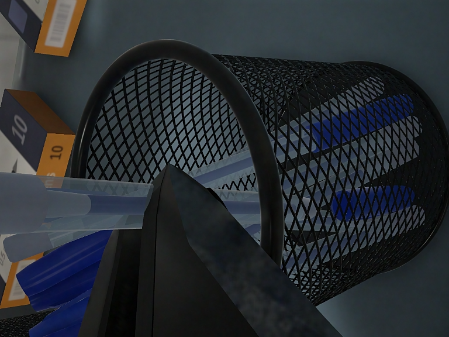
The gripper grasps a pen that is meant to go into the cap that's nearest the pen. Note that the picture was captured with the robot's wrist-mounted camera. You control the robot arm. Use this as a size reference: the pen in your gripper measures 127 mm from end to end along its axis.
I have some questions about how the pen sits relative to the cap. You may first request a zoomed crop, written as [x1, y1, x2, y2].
[230, 110, 390, 270]
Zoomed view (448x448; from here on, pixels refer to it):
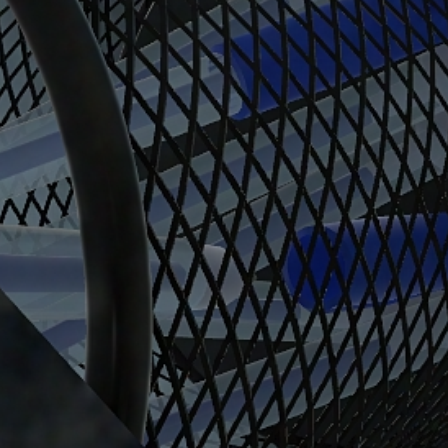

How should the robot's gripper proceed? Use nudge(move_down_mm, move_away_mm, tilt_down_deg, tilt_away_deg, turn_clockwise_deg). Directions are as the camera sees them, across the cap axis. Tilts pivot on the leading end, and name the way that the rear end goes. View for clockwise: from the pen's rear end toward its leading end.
nudge(-0.1, -6.4, 3, 19, 0)

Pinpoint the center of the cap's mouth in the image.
(316, 268)

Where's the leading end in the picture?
(254, 277)

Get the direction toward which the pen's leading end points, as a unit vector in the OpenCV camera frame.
[0.48, 0.07, 0.88]

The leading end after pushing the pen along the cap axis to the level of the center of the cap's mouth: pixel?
(269, 275)
